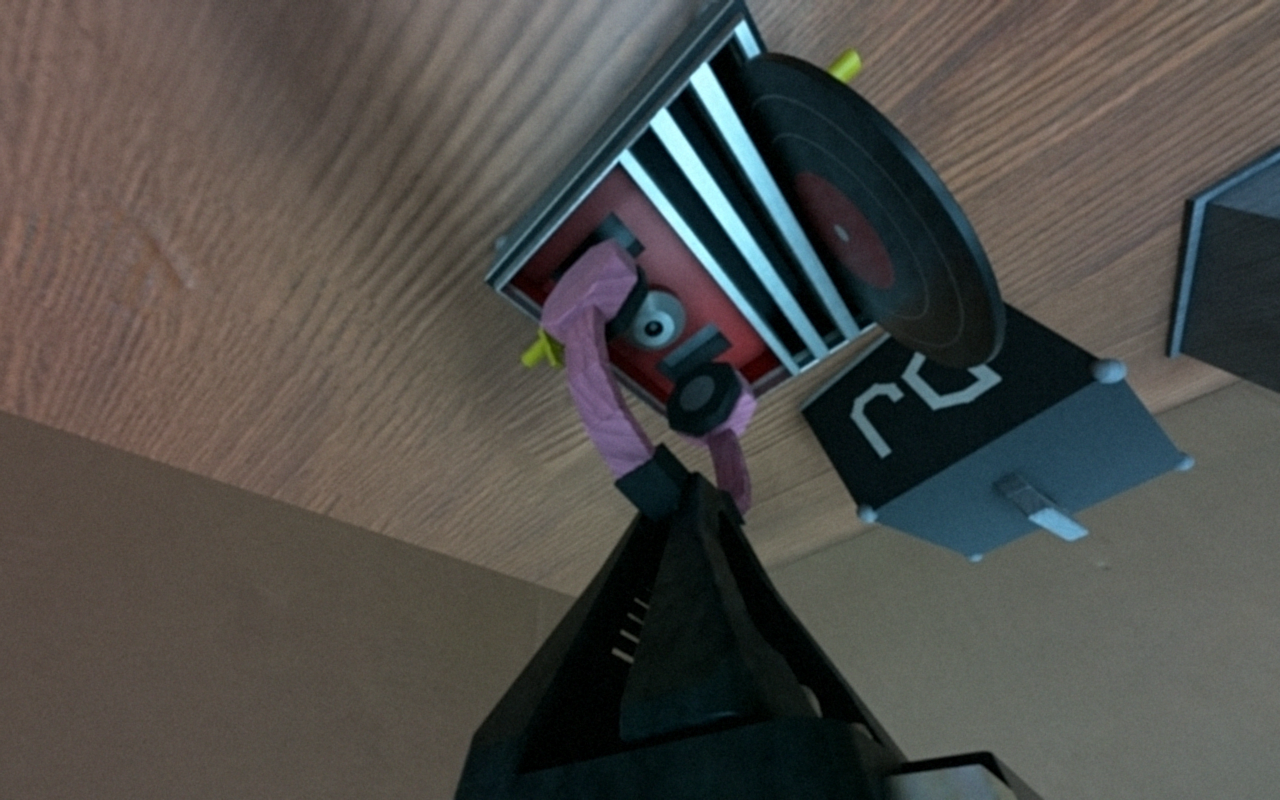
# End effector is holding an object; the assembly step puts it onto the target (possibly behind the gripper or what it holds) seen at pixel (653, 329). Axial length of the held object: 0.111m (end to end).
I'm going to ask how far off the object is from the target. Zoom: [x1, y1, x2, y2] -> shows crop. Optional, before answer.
[510, 220, 820, 530]
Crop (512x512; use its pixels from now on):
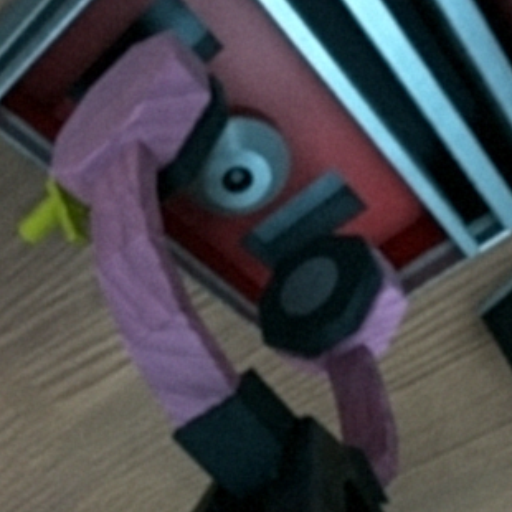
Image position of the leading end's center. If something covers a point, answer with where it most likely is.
[237, 187]
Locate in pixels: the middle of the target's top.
[237, 180]
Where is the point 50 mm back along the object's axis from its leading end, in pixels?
[256, 290]
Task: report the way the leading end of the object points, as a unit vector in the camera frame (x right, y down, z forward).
[-0.07, -0.67, 0.74]
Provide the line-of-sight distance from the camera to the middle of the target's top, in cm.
21.6 cm
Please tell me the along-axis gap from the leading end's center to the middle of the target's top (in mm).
9 mm
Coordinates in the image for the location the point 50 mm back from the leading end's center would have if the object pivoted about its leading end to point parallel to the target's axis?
[263, 290]
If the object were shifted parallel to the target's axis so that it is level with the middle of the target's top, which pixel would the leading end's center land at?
[234, 173]
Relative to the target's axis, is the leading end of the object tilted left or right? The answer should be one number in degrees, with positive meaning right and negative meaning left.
2
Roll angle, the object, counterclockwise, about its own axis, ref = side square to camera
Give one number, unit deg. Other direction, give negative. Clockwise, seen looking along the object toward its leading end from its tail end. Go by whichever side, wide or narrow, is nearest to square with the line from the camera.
31
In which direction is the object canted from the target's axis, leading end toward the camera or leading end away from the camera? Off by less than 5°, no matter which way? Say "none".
none
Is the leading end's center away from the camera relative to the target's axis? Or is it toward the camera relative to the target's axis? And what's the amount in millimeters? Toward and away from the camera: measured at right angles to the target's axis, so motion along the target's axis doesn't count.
toward, 3 mm
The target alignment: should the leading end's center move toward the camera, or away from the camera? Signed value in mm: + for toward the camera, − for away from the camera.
-3
